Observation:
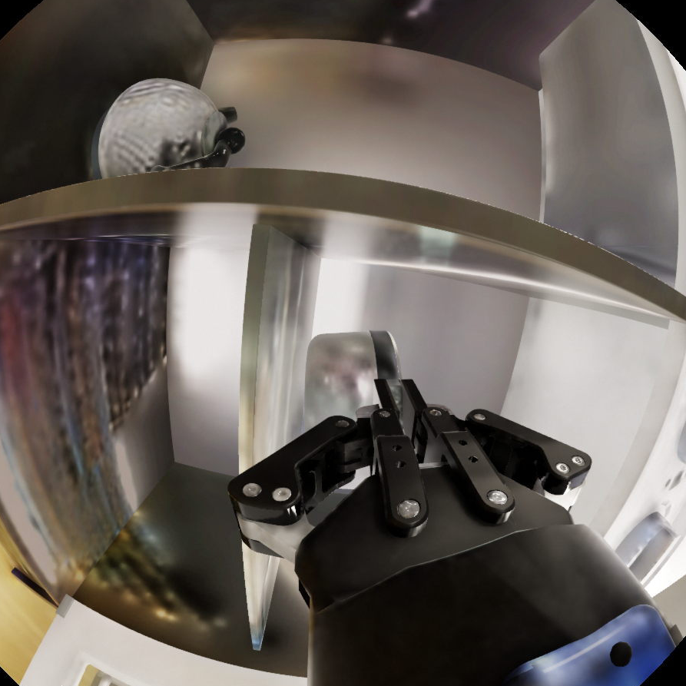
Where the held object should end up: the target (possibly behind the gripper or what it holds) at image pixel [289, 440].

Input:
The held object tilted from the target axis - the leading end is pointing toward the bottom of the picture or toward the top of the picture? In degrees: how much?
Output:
7.9 degrees down

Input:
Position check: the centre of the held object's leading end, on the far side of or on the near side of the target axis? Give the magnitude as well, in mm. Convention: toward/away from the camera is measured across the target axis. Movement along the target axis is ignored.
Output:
Unclear from this view: somewhere between 38.0 mm to the near side and 7.0 mm to the near side. I'd look again from closer, or from another side.
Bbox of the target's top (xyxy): [260, 222, 321, 651]
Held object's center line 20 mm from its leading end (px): [335, 410]
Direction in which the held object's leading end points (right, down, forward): [-1.00, 0.01, 0.01]
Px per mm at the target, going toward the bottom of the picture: 1.2
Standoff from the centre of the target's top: 13.5 mm
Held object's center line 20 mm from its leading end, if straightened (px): [335, 414]
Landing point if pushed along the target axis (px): [292, 408]
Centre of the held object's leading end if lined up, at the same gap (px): [305, 443]
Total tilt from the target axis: 8.1 degrees
